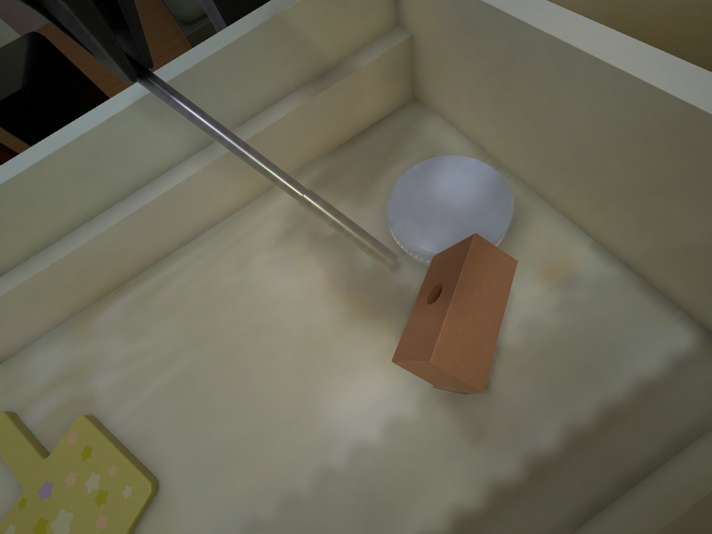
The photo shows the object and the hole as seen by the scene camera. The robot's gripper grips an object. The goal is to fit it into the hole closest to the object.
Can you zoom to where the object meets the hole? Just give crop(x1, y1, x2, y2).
crop(330, 170, 500, 340)
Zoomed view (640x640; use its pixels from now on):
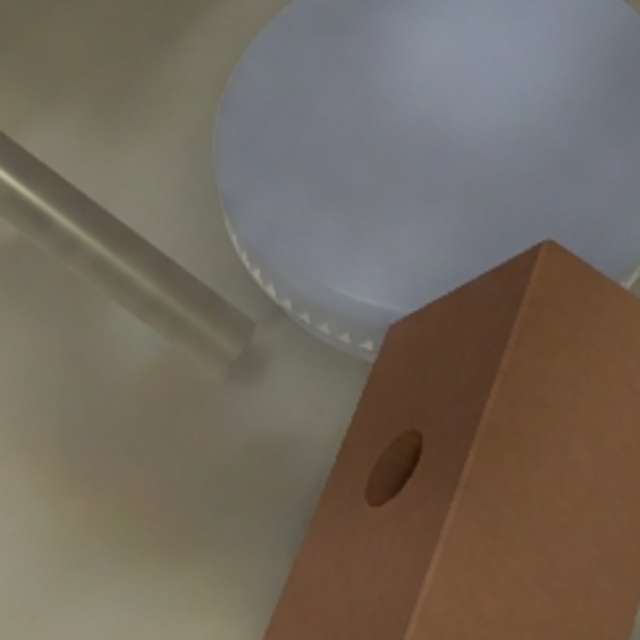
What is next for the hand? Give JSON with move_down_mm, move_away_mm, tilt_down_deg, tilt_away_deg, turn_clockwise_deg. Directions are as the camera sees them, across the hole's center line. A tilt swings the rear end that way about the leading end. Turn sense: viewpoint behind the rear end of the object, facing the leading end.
{"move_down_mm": 2.3, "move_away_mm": -2.5, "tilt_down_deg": 5, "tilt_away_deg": -3, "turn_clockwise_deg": 0}
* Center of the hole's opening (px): (393, 468)
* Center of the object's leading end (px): (235, 349)
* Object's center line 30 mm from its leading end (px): (36, 201)
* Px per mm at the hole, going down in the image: 8.1
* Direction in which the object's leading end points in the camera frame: [0.80, 0.59, 0.10]
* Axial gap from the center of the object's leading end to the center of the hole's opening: 24.4 mm
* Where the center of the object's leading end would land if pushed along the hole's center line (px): (396, 448)
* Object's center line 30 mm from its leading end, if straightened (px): (24, 219)
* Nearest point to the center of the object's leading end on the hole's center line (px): (229, 367)
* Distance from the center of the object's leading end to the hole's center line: 3.4 mm
